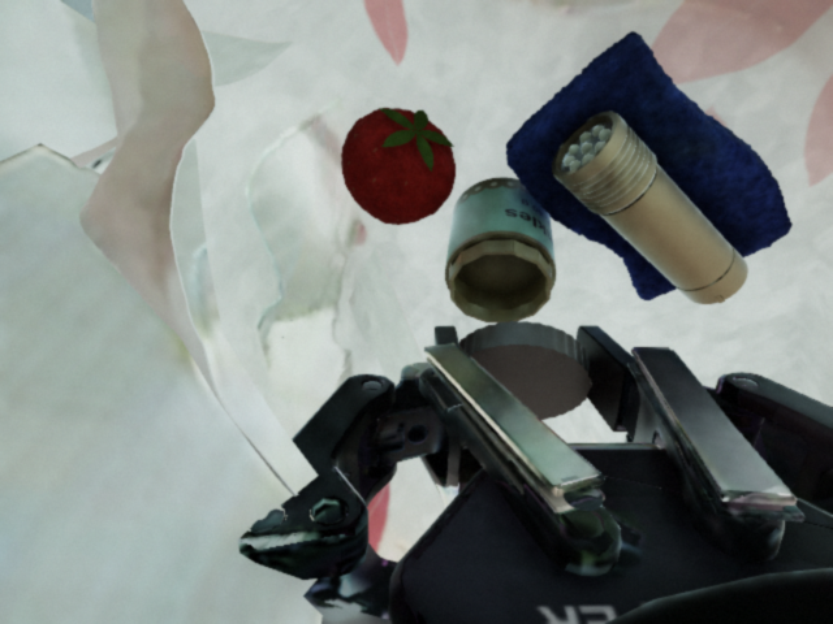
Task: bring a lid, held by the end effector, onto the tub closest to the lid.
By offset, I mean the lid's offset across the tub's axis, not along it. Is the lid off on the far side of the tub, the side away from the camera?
Yes
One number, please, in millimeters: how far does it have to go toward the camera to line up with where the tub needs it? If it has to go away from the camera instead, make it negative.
+3.5 mm
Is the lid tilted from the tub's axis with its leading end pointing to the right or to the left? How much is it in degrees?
Right, 1°
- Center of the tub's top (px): [499, 290]
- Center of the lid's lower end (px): [517, 364]
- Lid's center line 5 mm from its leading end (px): [518, 375]
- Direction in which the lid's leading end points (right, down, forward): [0.14, -0.74, 0.66]
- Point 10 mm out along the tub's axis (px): [499, 308]
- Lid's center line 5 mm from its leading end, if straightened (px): [518, 375]
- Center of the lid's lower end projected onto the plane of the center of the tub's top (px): [516, 296]
